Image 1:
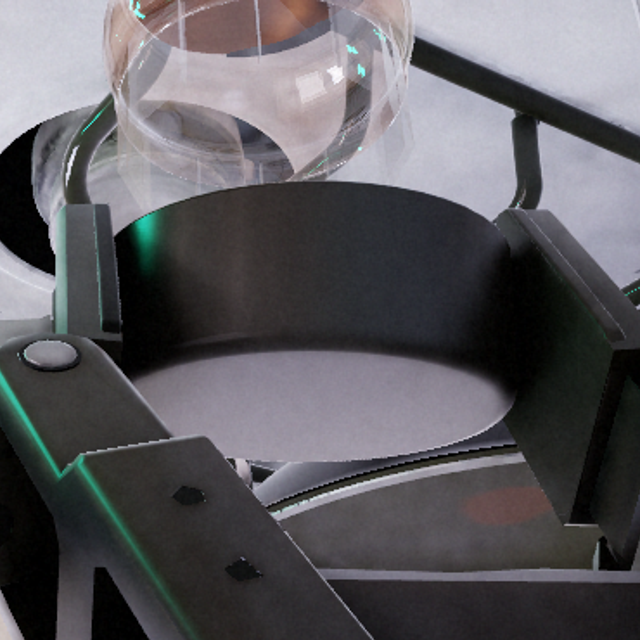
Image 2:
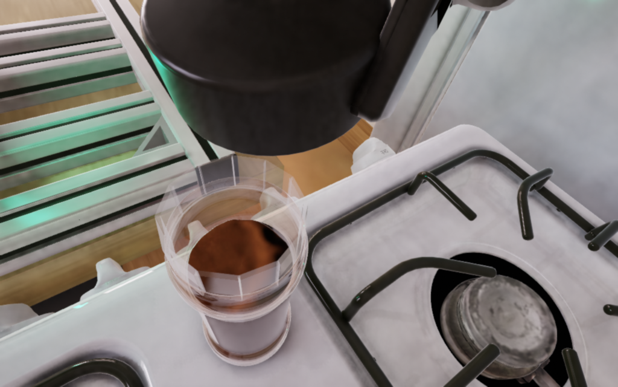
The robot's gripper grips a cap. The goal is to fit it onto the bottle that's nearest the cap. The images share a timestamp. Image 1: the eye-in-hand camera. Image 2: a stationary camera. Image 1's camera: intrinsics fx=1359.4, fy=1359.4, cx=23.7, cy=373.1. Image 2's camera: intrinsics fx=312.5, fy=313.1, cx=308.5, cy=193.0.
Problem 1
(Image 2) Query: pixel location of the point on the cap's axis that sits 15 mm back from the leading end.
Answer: (268,15)
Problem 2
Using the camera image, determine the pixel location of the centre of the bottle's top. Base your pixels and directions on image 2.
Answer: (235,208)
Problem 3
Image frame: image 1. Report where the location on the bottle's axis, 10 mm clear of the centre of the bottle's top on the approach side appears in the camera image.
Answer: (267,212)
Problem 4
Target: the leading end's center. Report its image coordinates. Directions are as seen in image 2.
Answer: (275,73)
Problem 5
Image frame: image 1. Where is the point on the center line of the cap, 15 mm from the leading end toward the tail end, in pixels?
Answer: (300,382)
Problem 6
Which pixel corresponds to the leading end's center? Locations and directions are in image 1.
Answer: (299,268)
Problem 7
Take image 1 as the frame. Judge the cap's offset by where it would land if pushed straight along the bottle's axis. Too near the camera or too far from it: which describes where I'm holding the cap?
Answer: Too near the camera.
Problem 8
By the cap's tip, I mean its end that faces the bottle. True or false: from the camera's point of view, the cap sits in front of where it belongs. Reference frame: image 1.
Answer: True
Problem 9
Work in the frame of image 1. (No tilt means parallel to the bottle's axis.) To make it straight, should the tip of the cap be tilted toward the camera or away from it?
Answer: The tip should be tilted 11° away from the camera.
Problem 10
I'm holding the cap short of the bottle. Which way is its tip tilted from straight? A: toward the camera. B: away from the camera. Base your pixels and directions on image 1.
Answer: A
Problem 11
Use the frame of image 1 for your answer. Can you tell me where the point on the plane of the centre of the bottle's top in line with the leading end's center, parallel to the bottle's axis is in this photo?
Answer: (282,63)
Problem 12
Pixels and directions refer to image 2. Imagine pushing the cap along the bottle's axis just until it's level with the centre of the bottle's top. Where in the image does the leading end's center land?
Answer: (272,165)
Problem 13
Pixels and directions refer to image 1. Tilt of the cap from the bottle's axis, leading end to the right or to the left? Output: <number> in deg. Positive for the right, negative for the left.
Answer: 4
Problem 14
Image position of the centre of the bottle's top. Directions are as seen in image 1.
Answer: (263,158)
